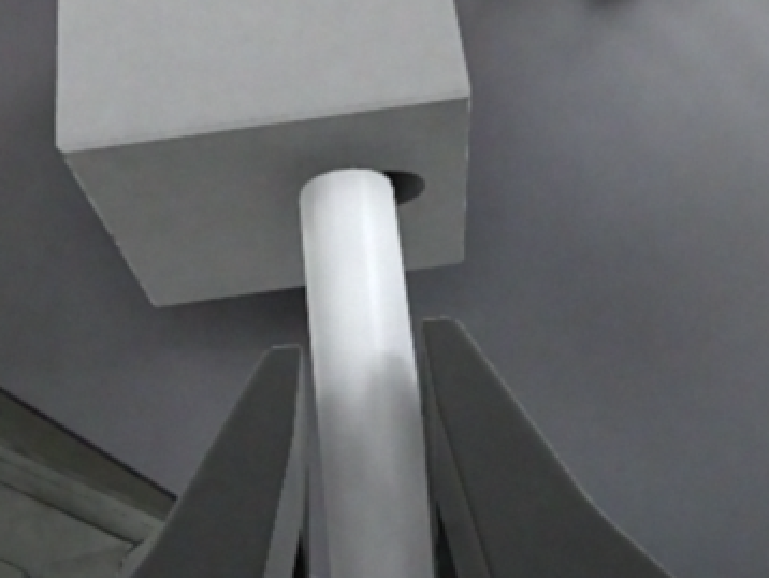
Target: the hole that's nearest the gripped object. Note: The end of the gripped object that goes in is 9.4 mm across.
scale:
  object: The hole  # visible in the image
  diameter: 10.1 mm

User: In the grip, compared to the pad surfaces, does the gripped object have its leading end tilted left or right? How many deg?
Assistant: left, 4°
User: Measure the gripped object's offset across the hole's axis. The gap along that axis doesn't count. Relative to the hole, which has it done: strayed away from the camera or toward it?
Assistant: toward
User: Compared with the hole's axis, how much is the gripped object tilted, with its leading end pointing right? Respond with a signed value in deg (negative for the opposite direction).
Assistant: 1
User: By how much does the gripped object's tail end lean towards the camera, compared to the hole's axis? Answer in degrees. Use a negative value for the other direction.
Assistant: 0
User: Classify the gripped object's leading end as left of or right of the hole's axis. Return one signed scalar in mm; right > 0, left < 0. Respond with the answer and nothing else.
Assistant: -3.5
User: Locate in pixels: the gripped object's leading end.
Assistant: (345, 188)
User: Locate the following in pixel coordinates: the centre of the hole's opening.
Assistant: (379, 191)
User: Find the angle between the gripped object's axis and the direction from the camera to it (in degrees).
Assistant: 66°
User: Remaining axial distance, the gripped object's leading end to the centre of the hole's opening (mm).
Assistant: 2.9 mm
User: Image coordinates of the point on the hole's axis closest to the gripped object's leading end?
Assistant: (383, 215)
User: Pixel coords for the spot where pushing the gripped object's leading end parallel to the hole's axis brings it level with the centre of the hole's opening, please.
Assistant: (342, 163)
